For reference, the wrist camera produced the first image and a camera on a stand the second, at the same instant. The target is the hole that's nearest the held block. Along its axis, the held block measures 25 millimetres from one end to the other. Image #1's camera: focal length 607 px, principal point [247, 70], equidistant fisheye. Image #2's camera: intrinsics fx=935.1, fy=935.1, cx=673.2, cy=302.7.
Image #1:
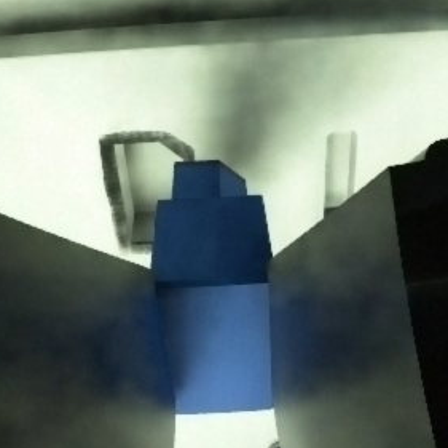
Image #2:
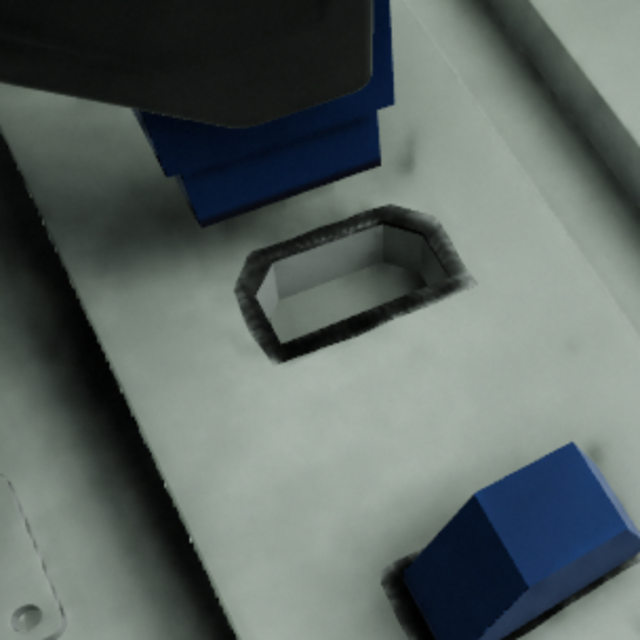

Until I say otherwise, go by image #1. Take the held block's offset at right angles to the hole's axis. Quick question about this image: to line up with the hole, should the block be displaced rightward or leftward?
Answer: It should be displaced leftward.
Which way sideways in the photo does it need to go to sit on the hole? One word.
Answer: left
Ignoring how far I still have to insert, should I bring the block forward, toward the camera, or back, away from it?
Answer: I should bring it back.
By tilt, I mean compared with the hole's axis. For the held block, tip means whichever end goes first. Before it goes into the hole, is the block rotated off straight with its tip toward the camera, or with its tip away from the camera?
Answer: It's rotated with its tip away from the camera.
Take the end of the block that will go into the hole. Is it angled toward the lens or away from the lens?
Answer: Away from the lens
